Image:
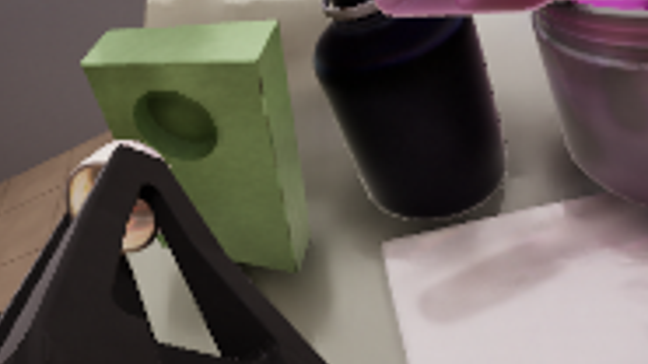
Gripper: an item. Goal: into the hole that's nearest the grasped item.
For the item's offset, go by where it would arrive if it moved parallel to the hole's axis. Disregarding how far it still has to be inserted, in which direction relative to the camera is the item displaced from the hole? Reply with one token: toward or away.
toward

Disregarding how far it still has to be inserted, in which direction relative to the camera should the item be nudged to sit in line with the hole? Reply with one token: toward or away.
away

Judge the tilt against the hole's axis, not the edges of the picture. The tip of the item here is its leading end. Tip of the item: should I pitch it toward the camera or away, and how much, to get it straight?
Toward, 16°
